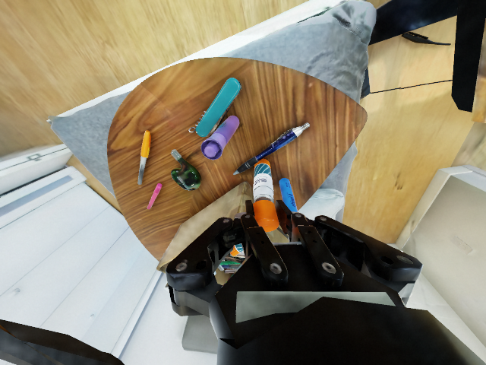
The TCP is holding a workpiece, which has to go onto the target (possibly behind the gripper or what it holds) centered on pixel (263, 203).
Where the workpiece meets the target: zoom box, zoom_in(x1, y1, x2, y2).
zoom_in(210, 160, 310, 260)
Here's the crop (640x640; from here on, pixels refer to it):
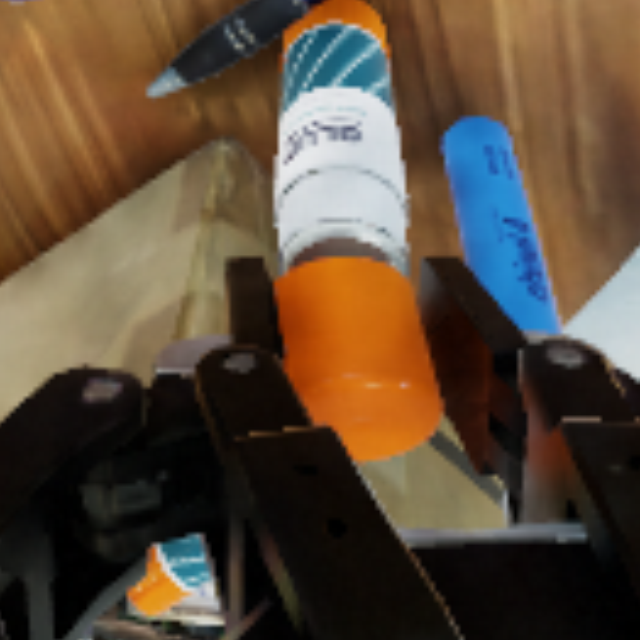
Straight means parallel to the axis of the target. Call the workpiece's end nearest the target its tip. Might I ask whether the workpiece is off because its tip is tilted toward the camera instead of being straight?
Yes
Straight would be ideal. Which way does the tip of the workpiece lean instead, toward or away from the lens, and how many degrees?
Toward the lens, 10°
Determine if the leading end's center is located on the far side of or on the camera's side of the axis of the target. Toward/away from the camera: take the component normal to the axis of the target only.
Far side
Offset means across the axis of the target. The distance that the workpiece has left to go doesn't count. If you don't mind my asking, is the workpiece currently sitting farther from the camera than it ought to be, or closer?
farther
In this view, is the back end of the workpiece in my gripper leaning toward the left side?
No
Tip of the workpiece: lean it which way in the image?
Right
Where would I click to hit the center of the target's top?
[344, 279]
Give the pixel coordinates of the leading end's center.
[337, 302]
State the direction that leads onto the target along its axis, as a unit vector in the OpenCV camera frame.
[0.11, -0.56, 0.82]
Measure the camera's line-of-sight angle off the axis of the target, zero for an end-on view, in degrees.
42°
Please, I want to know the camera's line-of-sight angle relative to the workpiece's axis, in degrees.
54°
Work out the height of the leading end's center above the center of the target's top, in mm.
4.3 mm
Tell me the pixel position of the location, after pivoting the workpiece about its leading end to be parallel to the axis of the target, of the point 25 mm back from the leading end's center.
[338, 410]
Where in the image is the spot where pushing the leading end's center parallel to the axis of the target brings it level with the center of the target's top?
[337, 286]
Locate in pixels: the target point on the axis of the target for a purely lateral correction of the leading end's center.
[344, 294]
